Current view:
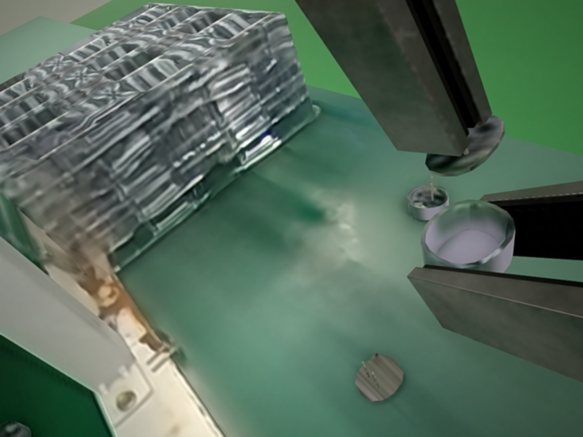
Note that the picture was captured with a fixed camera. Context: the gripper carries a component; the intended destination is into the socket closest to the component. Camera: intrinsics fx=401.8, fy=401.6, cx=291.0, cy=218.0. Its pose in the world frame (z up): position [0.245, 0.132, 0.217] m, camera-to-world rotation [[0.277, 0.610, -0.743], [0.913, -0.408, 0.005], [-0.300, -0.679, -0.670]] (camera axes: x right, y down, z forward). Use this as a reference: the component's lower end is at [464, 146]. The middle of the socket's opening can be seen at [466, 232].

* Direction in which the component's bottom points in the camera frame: [0.58, 0.63, 0.52]
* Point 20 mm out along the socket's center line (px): [465, 182]
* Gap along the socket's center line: 19 mm
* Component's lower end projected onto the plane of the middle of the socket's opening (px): [465, 193]
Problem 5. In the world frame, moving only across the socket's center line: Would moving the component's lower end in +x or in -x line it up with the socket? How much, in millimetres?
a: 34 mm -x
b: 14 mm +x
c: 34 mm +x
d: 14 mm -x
b
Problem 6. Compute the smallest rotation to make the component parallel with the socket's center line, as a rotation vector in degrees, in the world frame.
[-16, 9, 0]
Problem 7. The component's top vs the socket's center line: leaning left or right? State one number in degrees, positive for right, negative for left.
-19
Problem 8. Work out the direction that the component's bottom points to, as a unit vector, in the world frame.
[0.16, 0.27, -0.95]
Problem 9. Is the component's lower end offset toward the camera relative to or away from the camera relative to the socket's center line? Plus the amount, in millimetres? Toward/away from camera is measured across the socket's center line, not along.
Away, 16 mm
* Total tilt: 19°
